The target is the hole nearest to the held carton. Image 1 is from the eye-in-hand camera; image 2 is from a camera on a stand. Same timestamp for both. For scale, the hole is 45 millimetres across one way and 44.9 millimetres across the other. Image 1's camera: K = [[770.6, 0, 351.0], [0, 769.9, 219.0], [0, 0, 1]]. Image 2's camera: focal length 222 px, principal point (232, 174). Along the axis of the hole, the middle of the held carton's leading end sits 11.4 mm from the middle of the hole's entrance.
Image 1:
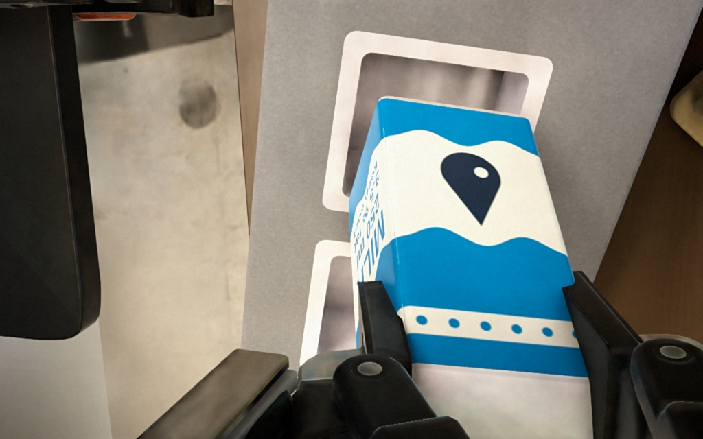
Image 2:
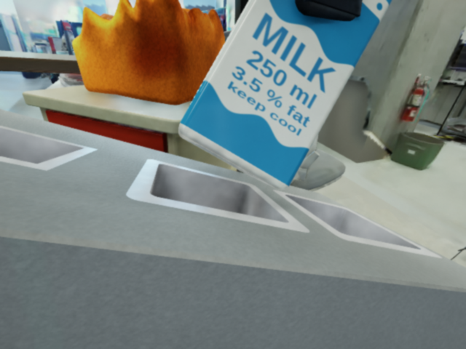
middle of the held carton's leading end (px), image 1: (433, 157)
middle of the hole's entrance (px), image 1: (431, 138)
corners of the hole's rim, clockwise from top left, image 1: (363, 51), (532, 74), (491, 215), (340, 196)
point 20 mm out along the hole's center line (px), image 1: (436, 175)
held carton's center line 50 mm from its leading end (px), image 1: (457, 314)
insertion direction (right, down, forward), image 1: [0.02, -0.55, 0.83]
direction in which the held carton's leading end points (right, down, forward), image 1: [-0.04, -0.75, 0.66]
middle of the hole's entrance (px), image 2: (214, 188)
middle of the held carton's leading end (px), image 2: (222, 160)
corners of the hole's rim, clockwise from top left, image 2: (158, 163), (248, 185), (292, 224), (148, 195)
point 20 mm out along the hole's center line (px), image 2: (229, 138)
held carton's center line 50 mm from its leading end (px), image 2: (287, 46)
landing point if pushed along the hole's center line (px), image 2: (214, 188)
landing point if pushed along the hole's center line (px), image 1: (430, 137)

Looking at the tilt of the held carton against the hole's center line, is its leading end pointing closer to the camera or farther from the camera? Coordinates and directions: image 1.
closer

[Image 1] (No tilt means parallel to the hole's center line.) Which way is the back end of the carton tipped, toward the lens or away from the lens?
Away from the lens

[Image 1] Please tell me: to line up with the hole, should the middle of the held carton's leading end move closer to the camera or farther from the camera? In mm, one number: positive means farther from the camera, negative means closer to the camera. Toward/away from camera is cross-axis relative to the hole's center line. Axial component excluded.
+0.4

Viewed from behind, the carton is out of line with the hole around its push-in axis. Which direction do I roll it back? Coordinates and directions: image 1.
Counterclockwise

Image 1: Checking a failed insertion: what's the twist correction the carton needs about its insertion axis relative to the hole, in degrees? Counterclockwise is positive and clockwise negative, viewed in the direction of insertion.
3.3°

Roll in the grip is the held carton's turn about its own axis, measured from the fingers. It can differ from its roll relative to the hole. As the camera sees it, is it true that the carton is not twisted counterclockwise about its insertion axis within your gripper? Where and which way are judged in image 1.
Yes

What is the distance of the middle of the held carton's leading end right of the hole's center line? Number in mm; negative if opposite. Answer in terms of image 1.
-0.2

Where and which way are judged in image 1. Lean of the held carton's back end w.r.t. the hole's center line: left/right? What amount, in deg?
right, 0.2°

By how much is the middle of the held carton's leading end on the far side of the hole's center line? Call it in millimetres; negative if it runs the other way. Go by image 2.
-0.4
